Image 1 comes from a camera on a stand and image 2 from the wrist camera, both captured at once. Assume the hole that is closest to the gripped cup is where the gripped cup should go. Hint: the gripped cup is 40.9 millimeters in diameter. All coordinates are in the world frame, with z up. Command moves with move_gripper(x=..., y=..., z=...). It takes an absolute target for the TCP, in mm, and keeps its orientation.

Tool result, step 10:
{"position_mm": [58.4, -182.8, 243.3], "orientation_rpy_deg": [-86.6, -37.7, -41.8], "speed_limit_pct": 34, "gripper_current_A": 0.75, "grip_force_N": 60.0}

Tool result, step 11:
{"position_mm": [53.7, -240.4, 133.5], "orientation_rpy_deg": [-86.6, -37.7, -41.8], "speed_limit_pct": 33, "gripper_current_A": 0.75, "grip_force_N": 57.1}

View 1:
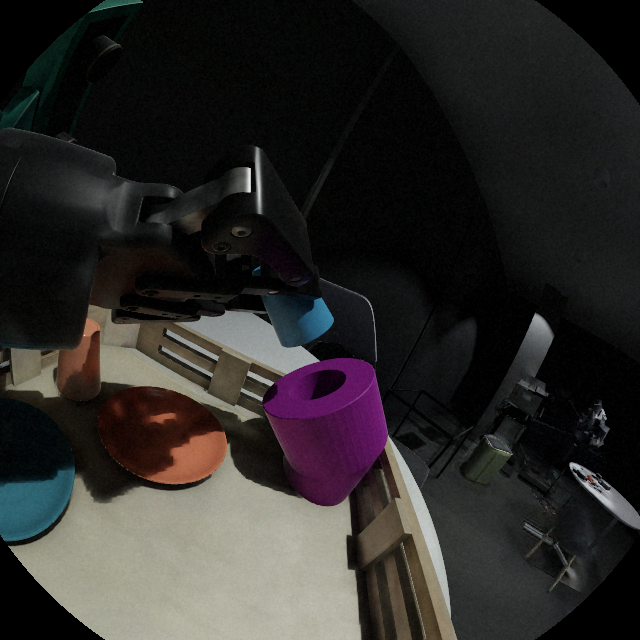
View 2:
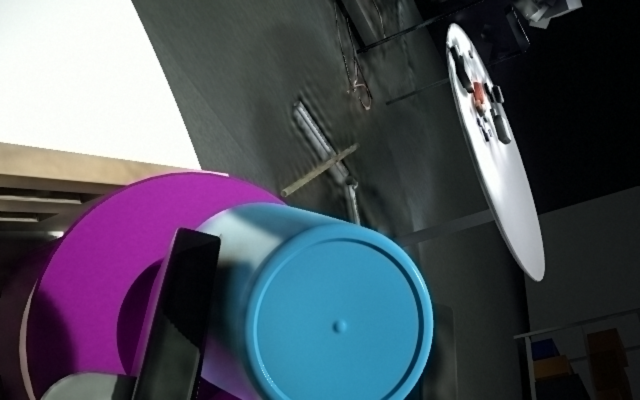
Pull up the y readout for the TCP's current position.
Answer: -240.4 mm
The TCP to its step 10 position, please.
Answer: move_gripper(x=58.4, y=-182.8, z=243.3)
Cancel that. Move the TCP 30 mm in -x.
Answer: move_gripper(x=23.7, y=-240.4, z=133.5)
